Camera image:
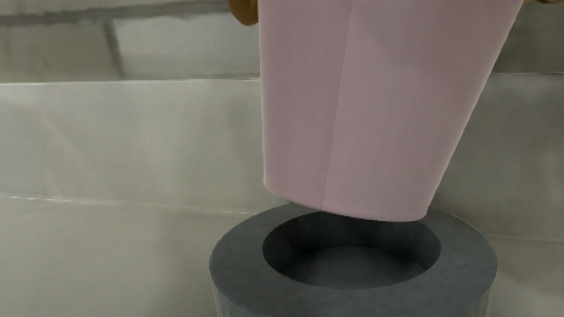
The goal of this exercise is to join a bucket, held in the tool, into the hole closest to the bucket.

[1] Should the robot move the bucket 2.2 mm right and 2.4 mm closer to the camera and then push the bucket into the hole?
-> No. Swing the bucket's top 12° left and 8° closer to the camera, pivoting on its leading end. Then make that move, and slide it straight in.

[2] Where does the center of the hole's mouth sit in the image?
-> (350, 239)

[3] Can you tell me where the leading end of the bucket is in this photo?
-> (344, 195)

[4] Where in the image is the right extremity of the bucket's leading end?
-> (424, 211)

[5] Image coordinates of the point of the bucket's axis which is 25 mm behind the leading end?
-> (356, 137)

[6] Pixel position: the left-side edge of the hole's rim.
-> (264, 240)

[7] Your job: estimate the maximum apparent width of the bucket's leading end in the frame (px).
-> 166

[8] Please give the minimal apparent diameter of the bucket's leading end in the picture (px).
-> 33

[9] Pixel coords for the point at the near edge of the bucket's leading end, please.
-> (347, 216)

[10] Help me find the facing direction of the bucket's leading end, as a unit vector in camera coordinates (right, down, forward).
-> [-0.19, 0.95, 0.26]

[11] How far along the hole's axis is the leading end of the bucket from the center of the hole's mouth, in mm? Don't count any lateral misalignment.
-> 20.0 mm

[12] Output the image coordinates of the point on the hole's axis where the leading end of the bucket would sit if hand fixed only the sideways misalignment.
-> (350, 197)

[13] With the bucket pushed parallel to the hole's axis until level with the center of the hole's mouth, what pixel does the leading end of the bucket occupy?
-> (345, 237)
